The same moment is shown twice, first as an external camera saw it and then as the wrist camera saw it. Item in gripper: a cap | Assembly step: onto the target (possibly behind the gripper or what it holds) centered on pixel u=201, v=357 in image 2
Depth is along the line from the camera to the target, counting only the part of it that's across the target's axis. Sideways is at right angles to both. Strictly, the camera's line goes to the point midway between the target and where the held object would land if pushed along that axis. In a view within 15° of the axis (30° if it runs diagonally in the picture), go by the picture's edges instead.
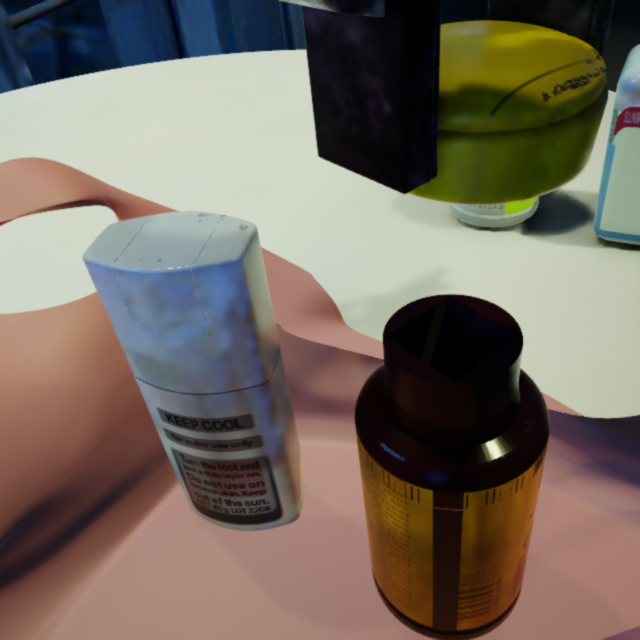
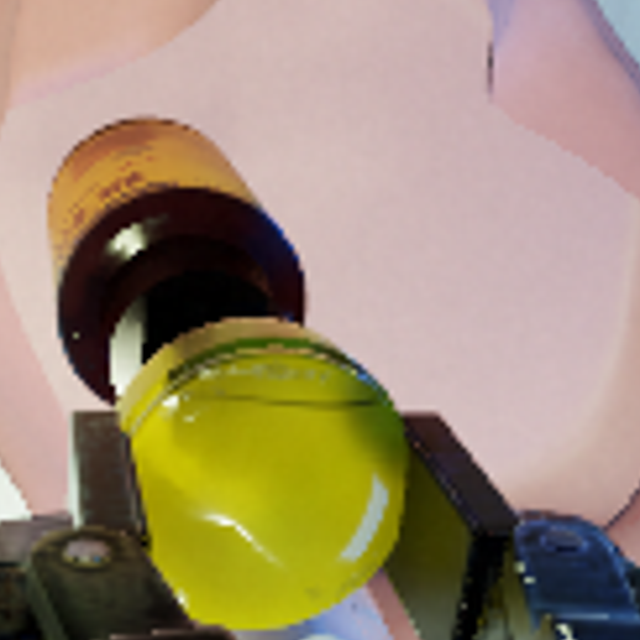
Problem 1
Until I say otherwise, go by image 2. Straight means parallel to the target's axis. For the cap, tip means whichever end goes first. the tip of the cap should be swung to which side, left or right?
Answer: right
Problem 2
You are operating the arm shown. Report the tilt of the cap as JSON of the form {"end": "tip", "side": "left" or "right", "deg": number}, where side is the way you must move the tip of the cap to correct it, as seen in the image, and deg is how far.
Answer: {"end": "tip", "side": "right", "deg": 3}
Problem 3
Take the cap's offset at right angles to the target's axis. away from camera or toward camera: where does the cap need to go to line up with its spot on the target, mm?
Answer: away from camera, 3.2 mm
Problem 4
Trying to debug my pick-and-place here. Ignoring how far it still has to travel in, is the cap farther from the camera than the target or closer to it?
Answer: Closer
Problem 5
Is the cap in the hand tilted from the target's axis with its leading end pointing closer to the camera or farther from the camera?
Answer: farther
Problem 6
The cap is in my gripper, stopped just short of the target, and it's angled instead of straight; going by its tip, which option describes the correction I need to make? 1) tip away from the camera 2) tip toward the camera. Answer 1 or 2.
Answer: 2
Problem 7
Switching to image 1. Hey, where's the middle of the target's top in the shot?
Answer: (451, 335)
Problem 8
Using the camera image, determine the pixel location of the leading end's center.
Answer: (472, 143)
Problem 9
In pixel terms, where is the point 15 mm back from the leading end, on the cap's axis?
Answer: (479, 58)
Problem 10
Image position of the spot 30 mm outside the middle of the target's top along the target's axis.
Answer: (454, 222)
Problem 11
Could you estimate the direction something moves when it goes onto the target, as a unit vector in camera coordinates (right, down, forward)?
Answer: [0.11, 0.77, 0.63]
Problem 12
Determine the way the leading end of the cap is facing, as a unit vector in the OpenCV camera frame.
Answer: [0.08, 0.73, 0.68]
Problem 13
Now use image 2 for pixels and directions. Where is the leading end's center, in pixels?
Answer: (246, 458)
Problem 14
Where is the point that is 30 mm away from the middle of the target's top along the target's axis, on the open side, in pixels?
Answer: (228, 428)
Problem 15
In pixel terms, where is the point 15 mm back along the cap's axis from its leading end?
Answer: (268, 501)
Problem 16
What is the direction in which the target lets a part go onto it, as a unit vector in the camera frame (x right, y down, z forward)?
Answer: [0.01, -0.34, 0.94]
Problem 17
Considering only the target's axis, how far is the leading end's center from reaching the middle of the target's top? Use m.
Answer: 0.0476 m
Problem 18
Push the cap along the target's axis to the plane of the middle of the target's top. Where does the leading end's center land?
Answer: (200, 339)
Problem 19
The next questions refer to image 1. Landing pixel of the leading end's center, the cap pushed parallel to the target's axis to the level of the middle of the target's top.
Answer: (463, 341)
